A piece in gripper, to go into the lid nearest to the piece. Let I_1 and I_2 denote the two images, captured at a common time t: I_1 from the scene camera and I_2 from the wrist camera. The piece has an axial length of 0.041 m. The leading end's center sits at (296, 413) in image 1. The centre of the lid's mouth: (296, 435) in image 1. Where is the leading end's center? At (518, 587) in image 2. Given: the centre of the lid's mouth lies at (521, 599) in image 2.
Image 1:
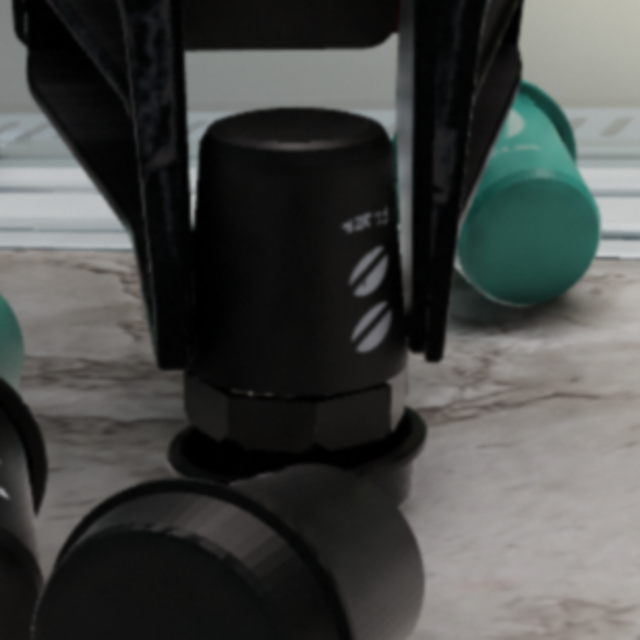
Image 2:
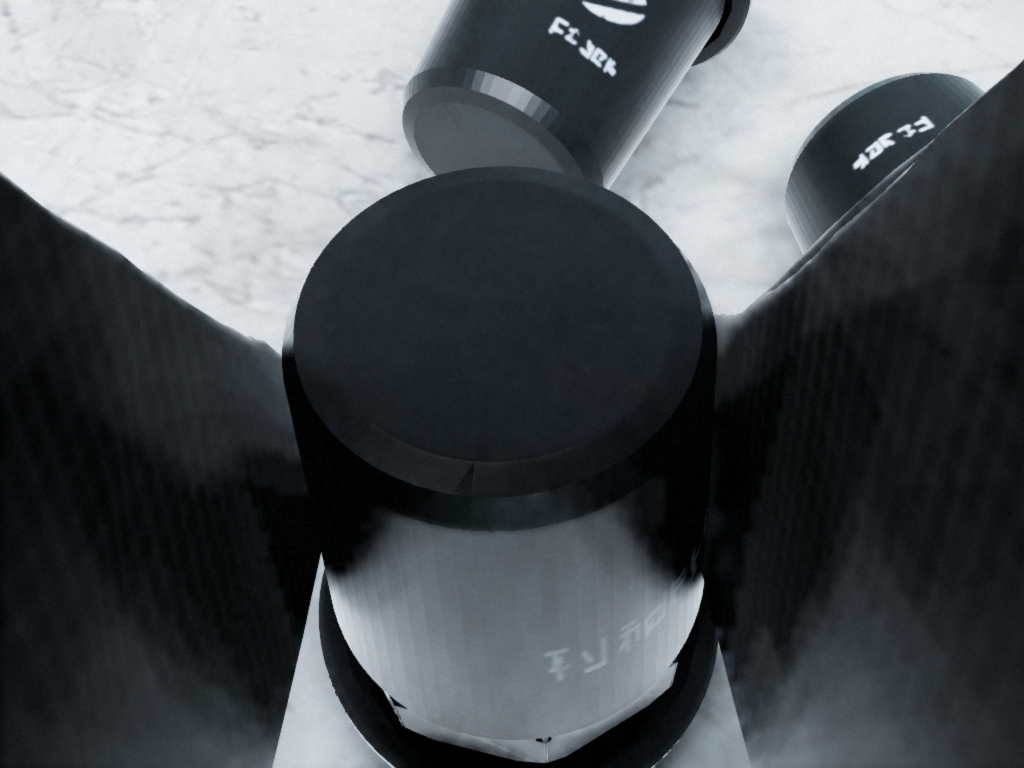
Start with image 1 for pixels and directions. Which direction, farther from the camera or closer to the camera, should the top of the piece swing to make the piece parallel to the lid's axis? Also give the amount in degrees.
1.0° farther
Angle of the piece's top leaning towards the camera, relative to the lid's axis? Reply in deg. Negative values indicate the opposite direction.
+1.0
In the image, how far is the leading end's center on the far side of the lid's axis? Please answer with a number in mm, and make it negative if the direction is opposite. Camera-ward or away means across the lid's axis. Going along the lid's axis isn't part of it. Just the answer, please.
+0.1
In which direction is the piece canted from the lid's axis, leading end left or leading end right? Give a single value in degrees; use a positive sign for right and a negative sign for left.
-5.4
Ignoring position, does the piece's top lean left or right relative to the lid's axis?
right
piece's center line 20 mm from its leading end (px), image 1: (296, 275)
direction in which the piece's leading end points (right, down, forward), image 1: [0.01, 0.94, 0.33]
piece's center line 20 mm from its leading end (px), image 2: (510, 481)
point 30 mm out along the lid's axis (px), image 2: (550, 437)
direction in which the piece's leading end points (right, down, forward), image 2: [0.04, 0.55, 0.84]
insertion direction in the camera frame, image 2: [-0.06, 0.53, 0.84]
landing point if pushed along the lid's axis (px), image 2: (516, 601)
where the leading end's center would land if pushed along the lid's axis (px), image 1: (299, 435)
